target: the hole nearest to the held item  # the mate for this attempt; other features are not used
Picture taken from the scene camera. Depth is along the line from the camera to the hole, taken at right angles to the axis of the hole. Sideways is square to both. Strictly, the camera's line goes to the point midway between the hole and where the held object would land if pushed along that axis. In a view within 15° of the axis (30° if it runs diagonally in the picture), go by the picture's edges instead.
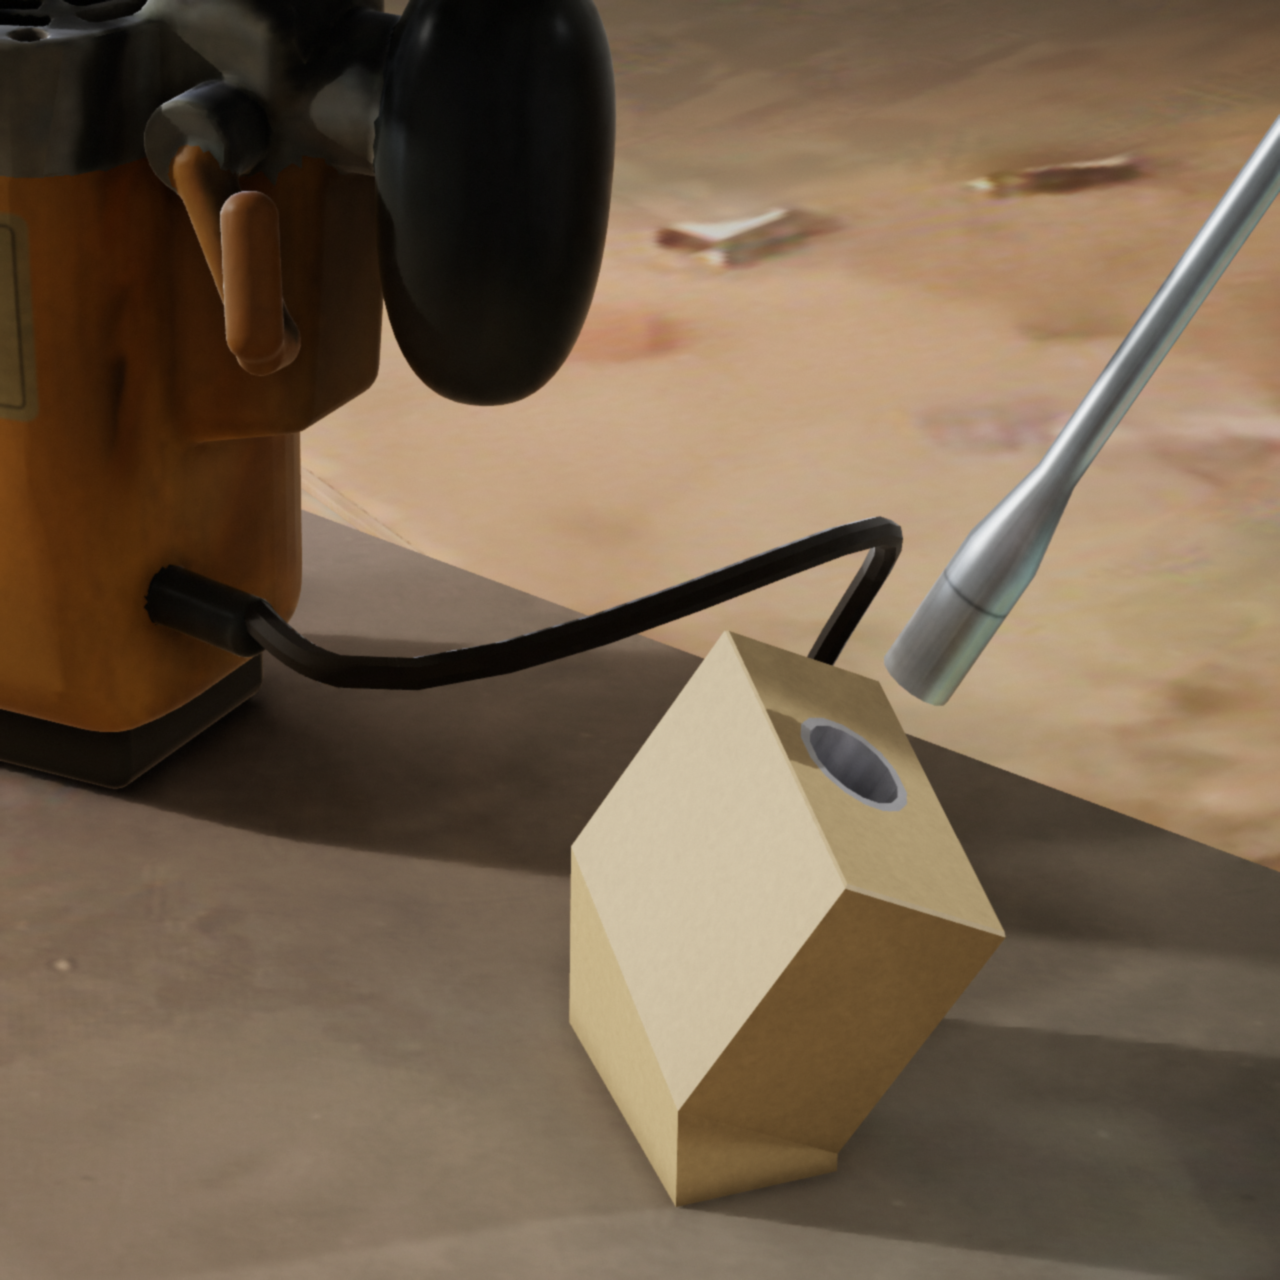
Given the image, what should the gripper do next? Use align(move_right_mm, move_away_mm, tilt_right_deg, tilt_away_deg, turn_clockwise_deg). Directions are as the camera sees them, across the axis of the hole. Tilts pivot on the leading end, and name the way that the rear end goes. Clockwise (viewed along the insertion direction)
align(0.1, -2.9, 3, -3, 0)

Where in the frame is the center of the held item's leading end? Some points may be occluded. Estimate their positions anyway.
(914, 680)

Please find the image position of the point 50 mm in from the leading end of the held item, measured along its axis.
(1060, 461)

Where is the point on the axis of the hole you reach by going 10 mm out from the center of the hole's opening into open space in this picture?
(883, 724)

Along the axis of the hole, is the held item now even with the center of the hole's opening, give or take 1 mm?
no

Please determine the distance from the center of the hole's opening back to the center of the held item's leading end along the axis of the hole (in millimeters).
19 mm

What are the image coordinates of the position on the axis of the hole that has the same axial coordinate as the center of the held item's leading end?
(911, 686)

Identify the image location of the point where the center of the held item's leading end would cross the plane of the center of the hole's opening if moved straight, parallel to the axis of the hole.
(857, 758)

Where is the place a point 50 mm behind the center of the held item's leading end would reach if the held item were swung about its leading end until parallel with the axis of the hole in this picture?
(1068, 473)
